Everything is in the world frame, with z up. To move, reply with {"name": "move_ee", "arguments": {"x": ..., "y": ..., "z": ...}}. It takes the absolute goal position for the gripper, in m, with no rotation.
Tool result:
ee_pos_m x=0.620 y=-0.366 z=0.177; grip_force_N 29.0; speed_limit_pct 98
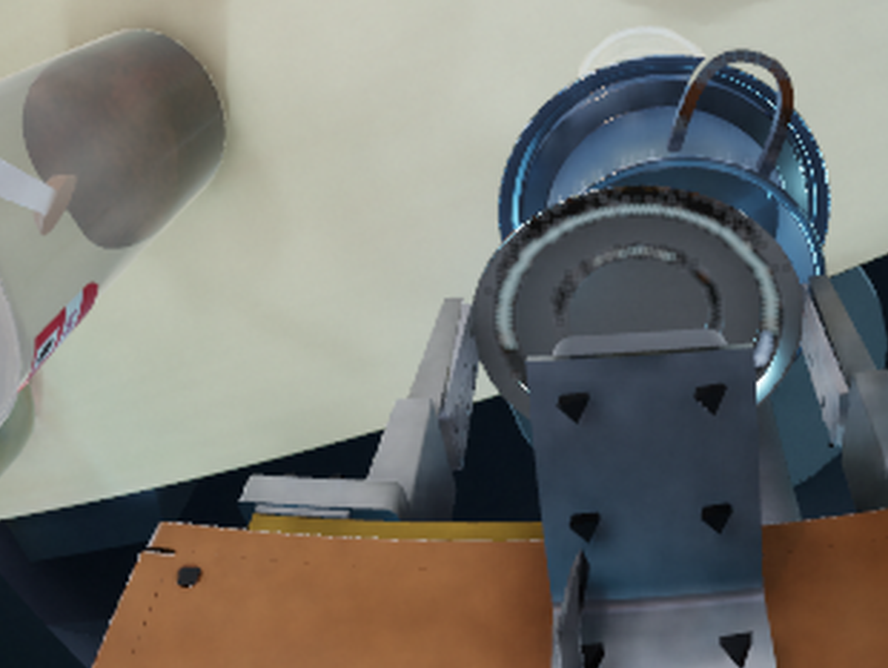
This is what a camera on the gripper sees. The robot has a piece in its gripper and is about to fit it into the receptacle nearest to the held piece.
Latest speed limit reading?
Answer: 98%

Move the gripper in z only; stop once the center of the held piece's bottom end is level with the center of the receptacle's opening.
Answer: {"name": "move_ee", "arguments": {"x": 0.620, "y": -0.366, "z": 0.171}}
